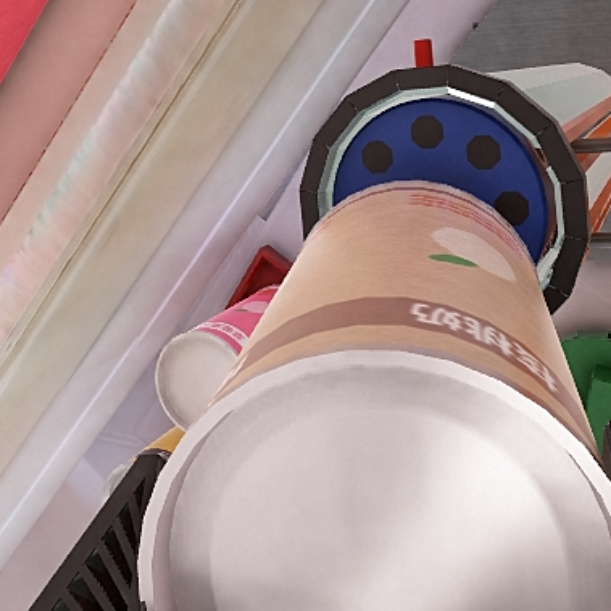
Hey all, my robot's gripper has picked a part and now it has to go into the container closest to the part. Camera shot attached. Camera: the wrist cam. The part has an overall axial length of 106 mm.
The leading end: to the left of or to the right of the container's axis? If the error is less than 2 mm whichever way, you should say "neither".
neither
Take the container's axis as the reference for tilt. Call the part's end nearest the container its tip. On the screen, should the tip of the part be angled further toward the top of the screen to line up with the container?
No
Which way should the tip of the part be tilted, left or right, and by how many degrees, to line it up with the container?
Right, 15 degrees
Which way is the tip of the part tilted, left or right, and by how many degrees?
Left, 15 degrees
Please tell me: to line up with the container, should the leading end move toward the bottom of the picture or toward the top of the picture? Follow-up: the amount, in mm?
up, 19 mm
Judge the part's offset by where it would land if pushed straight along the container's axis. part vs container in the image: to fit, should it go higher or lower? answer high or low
high
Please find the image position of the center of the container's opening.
(433, 213)
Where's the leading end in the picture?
(413, 303)
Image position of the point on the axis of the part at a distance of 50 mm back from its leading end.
(404, 393)
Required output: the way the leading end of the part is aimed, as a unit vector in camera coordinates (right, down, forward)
[0.13, -0.09, 0.99]
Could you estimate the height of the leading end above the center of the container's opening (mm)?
20 mm
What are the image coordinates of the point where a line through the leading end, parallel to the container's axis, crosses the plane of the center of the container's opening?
(435, 283)
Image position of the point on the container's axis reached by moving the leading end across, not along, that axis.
(411, 228)
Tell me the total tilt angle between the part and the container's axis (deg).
15°
